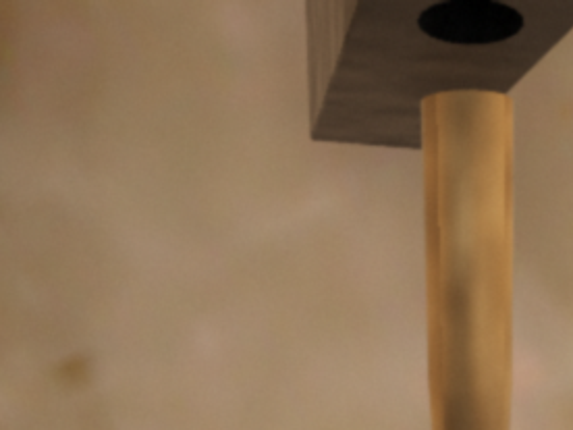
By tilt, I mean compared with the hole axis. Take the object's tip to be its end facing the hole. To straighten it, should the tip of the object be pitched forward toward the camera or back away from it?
The tip should be pitched back away from the camera.
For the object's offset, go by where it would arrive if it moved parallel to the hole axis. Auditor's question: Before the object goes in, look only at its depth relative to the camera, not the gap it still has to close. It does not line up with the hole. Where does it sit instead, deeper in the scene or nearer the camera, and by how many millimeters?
Deeper in the scene, 2.8 mm
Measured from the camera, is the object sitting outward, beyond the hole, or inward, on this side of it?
Outward
